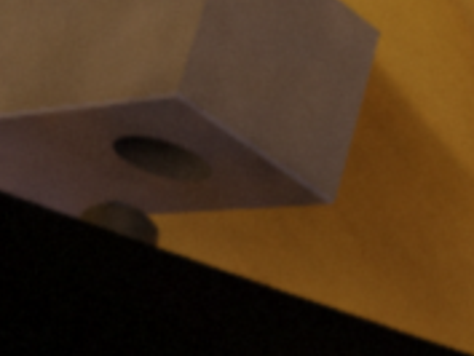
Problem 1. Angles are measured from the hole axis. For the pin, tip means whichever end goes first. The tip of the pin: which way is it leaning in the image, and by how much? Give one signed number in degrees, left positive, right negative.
3°
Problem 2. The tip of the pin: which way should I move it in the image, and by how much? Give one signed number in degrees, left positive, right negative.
-3°
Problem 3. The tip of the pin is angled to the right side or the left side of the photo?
It is angled to the left side.
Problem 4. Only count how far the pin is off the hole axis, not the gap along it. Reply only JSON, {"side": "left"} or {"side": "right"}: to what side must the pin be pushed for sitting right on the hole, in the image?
{"side": "right"}
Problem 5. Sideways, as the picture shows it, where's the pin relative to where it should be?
Too far left
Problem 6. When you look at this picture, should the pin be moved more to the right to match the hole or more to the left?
right
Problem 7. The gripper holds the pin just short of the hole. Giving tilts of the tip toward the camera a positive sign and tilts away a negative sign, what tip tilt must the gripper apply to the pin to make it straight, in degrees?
+15°
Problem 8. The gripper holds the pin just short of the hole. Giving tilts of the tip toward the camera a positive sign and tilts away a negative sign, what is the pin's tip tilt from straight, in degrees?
-15°
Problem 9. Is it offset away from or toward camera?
Toward
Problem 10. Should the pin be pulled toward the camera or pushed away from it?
pushed
